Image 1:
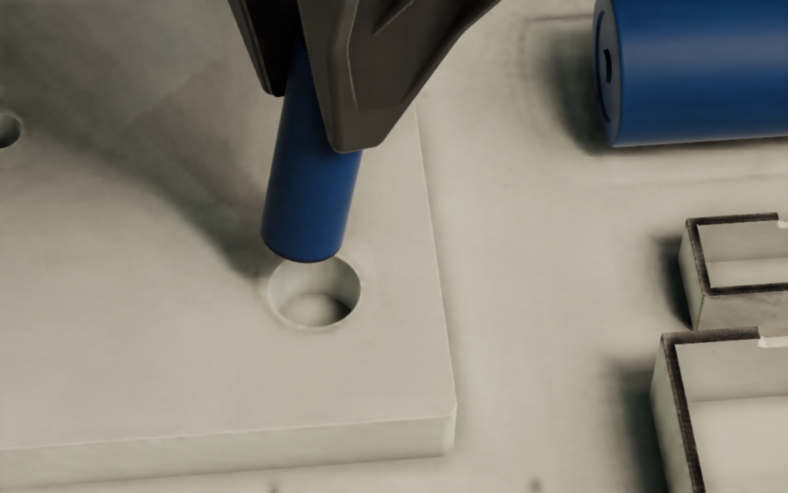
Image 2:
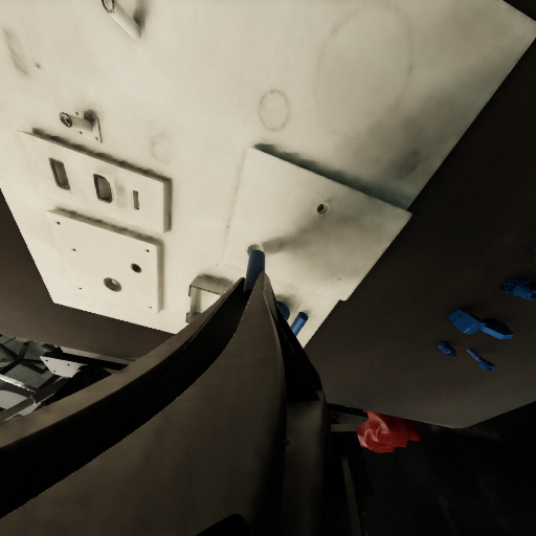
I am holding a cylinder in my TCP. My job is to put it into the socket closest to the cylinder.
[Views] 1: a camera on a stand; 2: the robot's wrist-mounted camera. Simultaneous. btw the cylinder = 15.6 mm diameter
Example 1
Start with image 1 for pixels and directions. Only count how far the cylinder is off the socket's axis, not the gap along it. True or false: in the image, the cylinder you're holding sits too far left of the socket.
True

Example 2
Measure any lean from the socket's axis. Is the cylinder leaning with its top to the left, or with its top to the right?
Top to the right

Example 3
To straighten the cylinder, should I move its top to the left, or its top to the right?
Top to the left

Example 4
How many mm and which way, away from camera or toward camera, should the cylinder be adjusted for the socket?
2.5 mm toward the camera.

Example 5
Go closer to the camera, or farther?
Closer.

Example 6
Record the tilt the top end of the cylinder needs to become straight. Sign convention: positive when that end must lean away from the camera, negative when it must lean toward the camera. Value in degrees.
-7°
